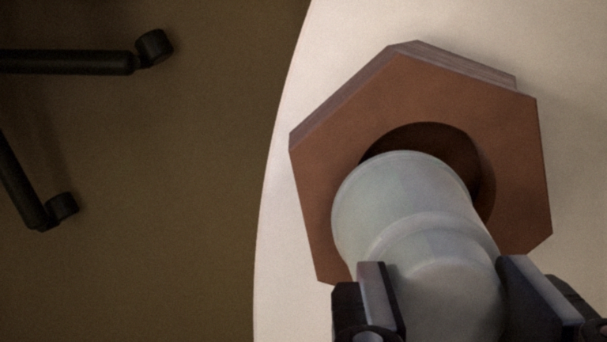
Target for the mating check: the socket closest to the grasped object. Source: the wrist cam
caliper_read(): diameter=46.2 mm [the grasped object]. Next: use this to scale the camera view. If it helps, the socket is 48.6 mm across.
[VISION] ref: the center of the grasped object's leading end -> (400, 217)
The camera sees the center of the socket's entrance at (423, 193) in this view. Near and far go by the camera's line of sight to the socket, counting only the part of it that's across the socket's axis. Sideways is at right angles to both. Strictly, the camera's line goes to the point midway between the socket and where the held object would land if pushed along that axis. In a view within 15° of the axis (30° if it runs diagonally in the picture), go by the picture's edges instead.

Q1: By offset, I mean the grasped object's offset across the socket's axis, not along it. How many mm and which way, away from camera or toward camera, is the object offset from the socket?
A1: 2.5 mm away from the camera.
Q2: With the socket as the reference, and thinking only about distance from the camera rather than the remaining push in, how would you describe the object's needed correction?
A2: Closer to the camera
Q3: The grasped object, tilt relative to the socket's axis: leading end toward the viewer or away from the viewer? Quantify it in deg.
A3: 0°
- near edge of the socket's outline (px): (390, 130)
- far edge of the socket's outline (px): (454, 252)
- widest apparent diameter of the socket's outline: 147 px
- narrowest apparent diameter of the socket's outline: 137 px
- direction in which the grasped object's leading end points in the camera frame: [-0.02, -0.26, 0.97]
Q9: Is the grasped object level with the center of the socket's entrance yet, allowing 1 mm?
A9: no
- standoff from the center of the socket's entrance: 3.9 mm
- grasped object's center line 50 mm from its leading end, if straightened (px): (429, 279)
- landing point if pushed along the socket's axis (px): (398, 213)
